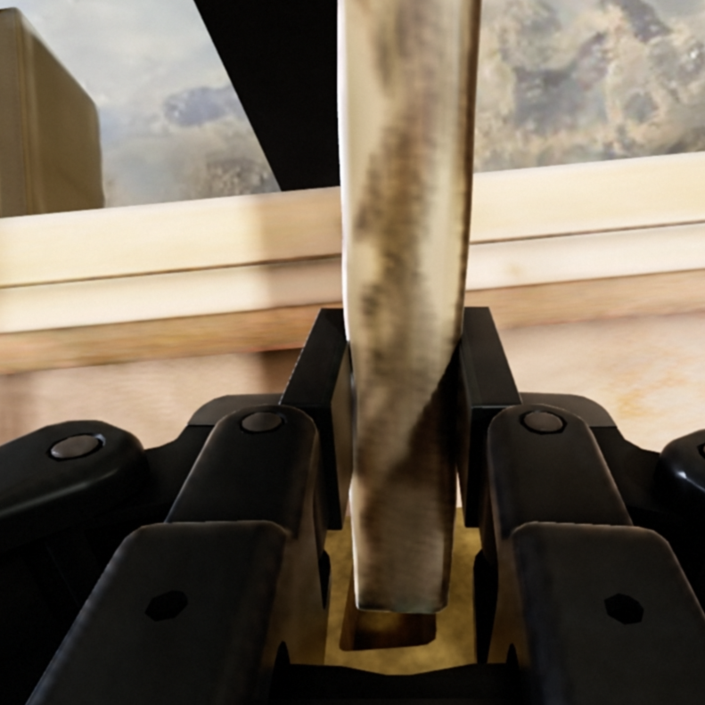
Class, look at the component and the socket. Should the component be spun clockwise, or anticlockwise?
anticlockwise

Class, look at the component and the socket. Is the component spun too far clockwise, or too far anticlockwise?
clockwise

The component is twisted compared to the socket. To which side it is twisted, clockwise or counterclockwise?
Clockwise

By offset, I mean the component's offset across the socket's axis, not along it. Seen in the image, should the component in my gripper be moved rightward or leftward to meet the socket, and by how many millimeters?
Leftward, 4.7 mm

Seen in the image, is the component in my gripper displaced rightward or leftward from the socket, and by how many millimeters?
Rightward, 4.7 mm

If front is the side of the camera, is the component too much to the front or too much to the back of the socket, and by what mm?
Too much to the front, 4.3 mm.

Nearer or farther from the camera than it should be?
nearer

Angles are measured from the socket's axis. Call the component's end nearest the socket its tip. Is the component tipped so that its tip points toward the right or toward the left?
Its tip points toward the left.

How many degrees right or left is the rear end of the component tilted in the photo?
7° right.

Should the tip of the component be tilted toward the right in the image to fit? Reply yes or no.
yes
